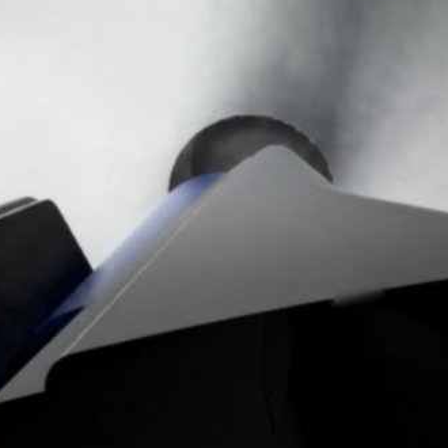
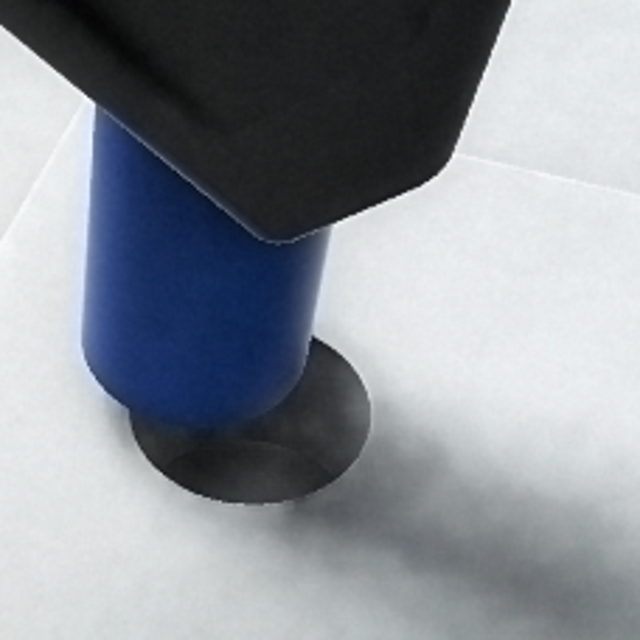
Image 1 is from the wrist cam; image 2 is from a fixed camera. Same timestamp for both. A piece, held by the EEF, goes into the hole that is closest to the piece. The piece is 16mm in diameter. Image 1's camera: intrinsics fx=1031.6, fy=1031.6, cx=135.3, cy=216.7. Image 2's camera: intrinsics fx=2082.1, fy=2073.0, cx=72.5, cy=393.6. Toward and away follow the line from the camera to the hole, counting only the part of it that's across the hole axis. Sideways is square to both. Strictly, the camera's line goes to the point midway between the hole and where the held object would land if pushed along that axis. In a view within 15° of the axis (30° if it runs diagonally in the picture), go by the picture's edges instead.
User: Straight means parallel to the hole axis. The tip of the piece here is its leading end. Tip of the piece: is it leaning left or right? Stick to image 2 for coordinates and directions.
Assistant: Left.
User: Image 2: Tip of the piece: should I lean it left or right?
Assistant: Right.
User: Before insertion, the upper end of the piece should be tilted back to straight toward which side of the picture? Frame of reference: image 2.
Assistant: Left
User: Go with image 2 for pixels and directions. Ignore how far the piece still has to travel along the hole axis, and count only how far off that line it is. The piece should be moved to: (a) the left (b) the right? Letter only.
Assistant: b
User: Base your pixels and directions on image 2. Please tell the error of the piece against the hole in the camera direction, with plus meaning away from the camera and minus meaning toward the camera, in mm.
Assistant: +3 mm
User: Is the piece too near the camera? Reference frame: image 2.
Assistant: No
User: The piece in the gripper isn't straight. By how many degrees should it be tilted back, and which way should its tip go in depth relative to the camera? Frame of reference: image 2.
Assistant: 3°, tip toward the camera
